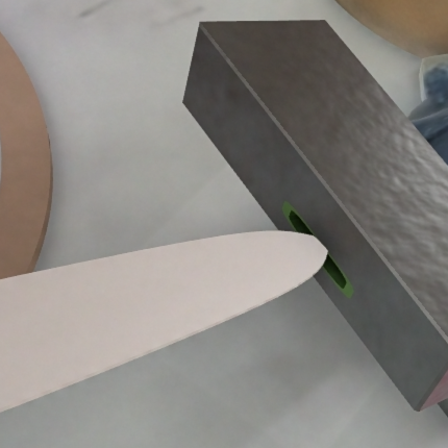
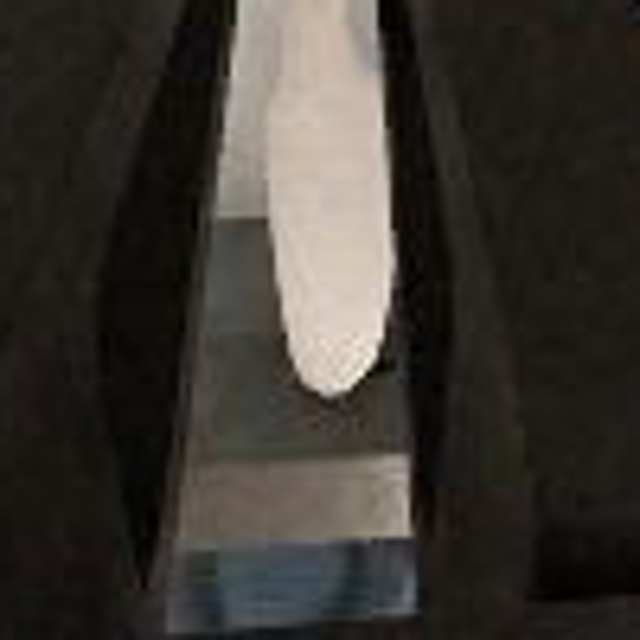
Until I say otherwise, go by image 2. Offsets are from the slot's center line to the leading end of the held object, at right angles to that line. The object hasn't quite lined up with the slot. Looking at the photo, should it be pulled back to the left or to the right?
It should be pulled back to the right.

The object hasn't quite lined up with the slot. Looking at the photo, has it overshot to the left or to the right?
It has overshot to the left.

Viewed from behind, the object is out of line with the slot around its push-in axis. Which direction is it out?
Counterclockwise

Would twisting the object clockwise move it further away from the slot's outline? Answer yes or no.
No

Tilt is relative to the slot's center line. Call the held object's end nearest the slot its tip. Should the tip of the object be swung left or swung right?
It should be swung left.

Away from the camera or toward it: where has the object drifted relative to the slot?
Toward it

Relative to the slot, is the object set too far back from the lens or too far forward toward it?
Too far forward toward the lens, 3.6 mm.
